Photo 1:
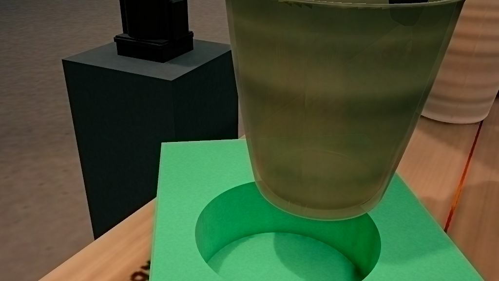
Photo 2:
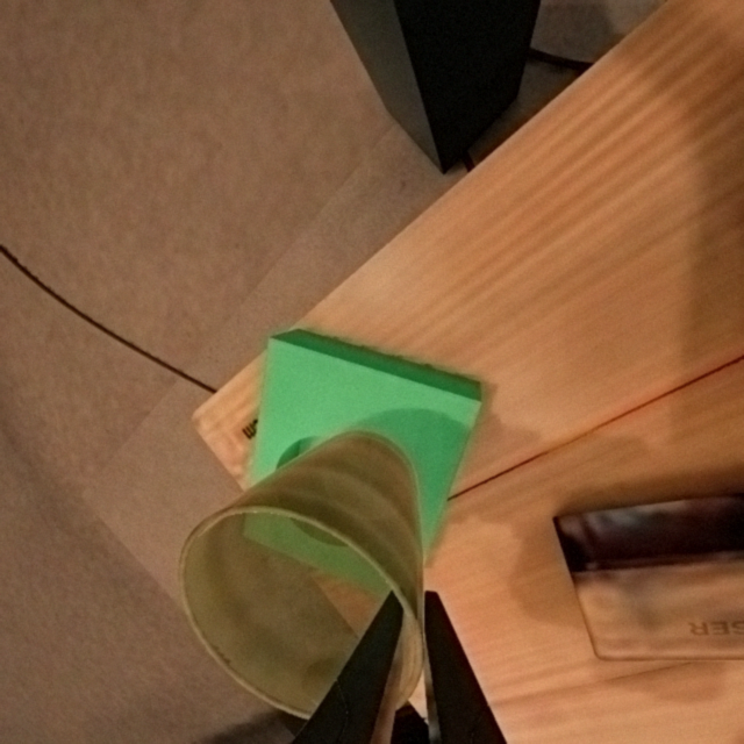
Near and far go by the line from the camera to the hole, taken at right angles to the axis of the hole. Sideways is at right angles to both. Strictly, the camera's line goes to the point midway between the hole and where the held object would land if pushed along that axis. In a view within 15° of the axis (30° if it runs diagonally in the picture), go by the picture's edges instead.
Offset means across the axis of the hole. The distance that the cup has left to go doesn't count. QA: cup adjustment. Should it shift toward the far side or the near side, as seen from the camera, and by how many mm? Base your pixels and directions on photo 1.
Near side, 26.4 mm
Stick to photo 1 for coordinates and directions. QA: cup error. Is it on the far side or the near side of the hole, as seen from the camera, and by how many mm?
Far side, 26.4 mm
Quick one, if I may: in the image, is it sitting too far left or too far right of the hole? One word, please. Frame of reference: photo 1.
right
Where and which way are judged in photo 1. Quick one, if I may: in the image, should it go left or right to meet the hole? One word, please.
left
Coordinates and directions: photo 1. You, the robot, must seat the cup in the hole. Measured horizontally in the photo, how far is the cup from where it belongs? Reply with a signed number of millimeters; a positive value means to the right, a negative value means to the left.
+10.8 mm
